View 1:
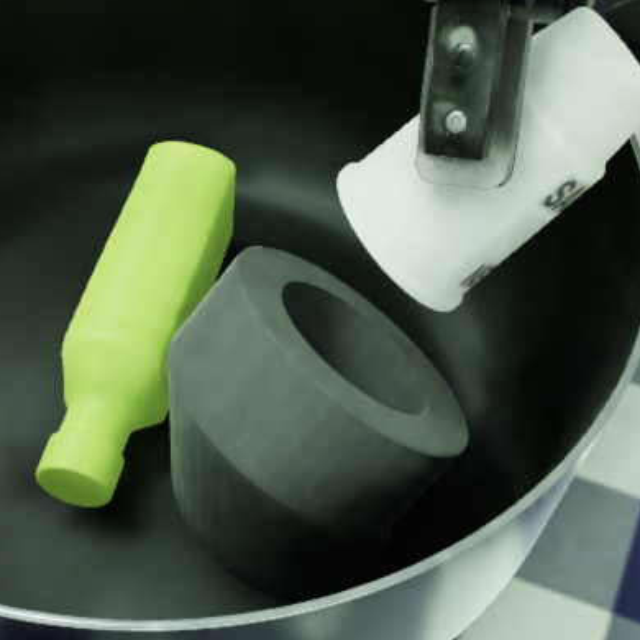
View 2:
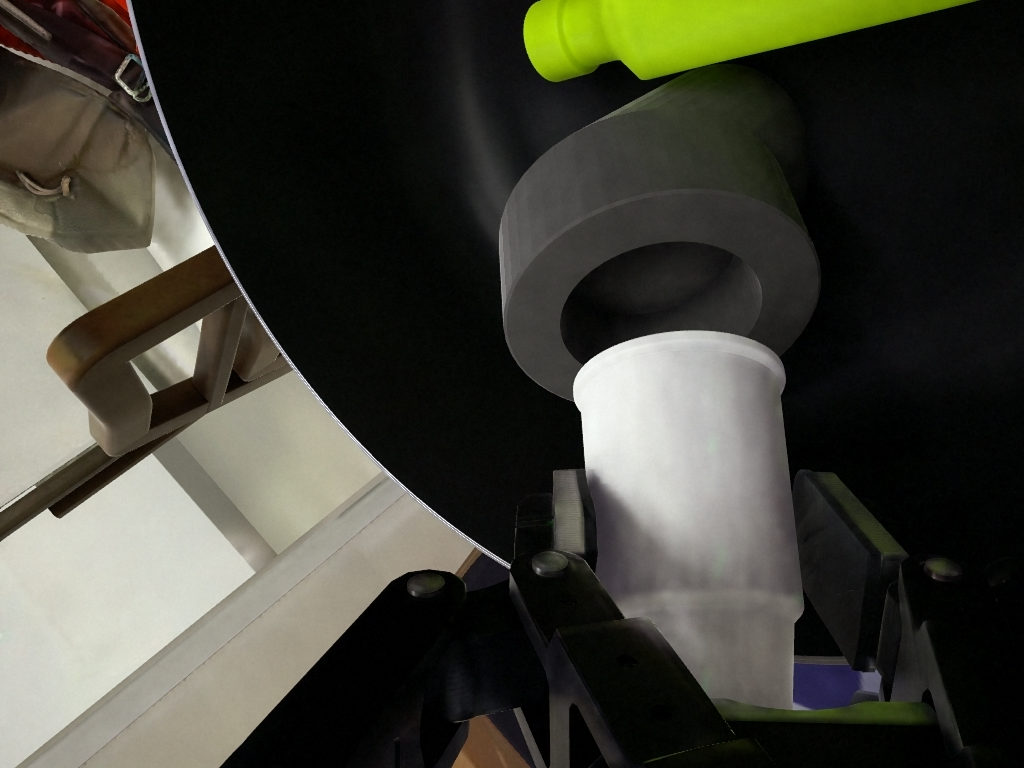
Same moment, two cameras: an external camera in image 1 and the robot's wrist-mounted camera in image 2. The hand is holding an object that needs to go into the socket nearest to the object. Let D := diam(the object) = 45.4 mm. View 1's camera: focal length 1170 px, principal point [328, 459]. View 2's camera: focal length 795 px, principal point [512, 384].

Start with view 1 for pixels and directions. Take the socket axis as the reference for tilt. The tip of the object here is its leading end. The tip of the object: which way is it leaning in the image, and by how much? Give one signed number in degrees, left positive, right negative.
10°

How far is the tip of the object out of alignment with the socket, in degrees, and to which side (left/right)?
10 degrees, left

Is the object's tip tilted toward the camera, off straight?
No.

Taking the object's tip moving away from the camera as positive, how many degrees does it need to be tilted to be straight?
-6°

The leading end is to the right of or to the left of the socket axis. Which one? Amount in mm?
Left, 10 mm

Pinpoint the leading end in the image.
[398, 240]

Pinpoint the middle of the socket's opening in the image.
[357, 346]

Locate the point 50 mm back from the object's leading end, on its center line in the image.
[554, 110]

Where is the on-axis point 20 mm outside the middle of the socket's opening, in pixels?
[405, 291]

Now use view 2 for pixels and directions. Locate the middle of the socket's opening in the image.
[660, 318]

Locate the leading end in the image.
[676, 383]

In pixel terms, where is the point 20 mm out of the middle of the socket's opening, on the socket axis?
[673, 379]

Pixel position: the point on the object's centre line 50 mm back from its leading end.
[698, 615]

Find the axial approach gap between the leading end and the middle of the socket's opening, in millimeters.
29 mm

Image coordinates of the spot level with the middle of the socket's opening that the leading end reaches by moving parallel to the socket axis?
[655, 290]

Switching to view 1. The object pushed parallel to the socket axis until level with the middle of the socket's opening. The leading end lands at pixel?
[328, 322]

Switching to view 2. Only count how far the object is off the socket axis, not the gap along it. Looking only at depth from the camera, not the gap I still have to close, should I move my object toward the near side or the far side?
Toward the far side.

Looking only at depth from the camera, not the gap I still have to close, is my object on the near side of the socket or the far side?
It's on the near side.
